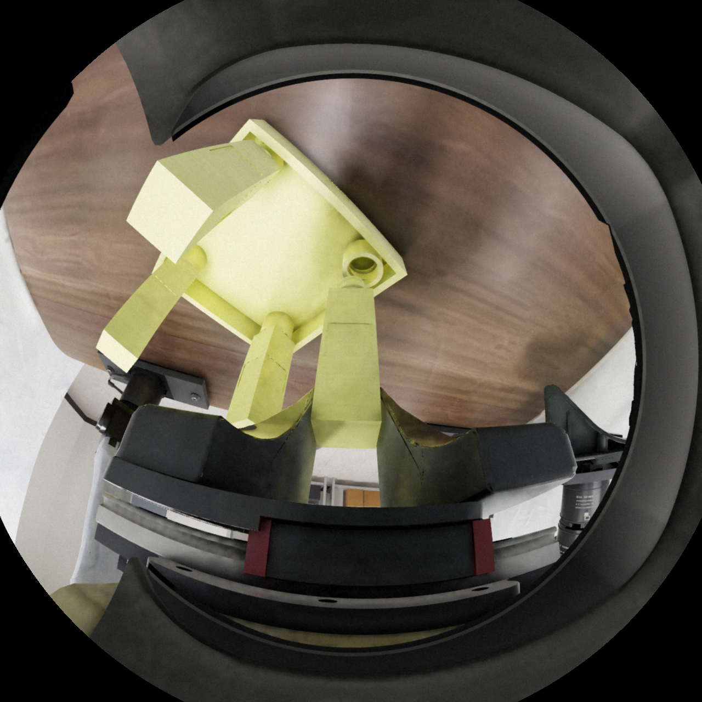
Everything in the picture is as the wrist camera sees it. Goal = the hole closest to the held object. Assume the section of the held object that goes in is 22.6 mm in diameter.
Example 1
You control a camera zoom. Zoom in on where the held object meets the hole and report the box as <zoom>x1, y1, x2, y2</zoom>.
<zoom>300, 250, 430, 380</zoom>
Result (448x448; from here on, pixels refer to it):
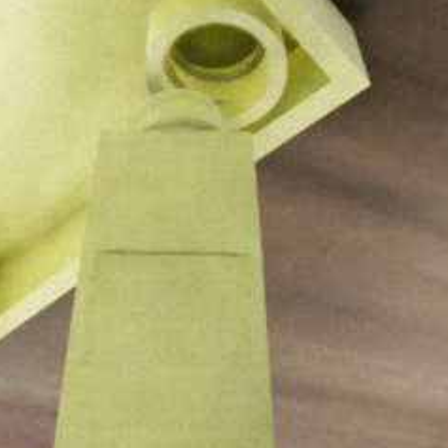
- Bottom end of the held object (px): [179, 124]
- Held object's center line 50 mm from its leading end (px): [173, 269]
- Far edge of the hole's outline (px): [215, 118]
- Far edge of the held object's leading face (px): [180, 161]
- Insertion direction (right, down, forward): [0.02, -0.72, 0.69]
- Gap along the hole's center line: 4.1 mm
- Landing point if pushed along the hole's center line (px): [179, 115]
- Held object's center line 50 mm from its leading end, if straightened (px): [175, 269]
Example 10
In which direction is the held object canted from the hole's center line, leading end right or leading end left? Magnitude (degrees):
Right, 0.4 degrees
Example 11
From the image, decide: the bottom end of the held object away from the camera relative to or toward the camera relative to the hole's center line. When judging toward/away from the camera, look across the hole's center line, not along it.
Away
